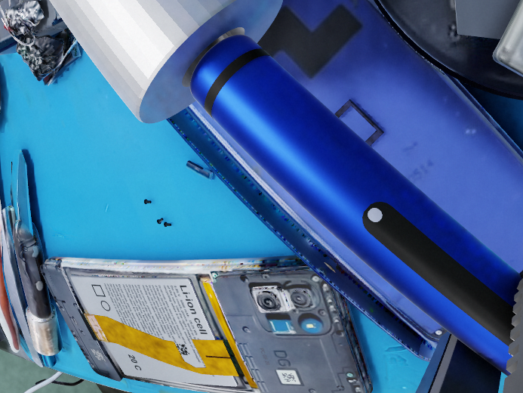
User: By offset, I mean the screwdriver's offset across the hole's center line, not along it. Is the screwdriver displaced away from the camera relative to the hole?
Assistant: No
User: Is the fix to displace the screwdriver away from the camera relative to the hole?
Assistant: Yes
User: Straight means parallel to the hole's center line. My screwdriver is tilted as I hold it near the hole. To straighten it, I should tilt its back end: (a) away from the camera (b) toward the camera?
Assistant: a
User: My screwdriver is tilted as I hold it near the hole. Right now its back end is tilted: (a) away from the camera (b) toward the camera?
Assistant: b
